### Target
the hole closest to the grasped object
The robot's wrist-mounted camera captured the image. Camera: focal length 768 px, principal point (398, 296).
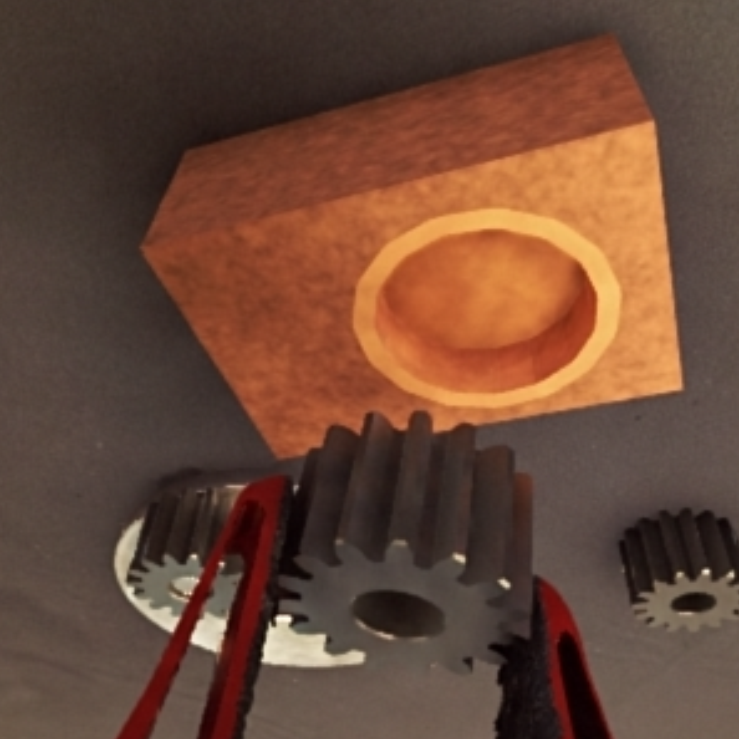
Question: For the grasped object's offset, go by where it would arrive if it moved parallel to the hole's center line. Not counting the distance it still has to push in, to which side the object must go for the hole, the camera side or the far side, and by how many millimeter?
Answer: To the camera side, 7.0 mm.

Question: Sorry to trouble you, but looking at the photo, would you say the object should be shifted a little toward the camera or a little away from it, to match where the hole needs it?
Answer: toward

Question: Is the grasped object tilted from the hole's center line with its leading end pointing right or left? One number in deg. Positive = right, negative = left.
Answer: 7

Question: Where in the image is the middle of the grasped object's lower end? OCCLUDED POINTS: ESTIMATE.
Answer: (417, 485)

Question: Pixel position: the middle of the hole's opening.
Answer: (485, 319)

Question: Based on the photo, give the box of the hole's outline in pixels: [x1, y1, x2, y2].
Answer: [374, 228, 598, 393]

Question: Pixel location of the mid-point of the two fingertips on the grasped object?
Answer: (410, 530)

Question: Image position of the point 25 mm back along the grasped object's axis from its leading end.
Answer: (398, 614)

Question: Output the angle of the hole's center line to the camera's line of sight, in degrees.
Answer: 43°

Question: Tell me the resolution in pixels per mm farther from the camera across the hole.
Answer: 3.4

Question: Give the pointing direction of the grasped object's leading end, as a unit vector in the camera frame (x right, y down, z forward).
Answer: [0.15, -0.64, 0.76]

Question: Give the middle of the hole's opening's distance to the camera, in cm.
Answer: 16.6 cm

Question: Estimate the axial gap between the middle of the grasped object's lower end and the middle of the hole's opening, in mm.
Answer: 37.2 mm

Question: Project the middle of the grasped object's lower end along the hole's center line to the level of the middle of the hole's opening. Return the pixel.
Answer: (419, 344)
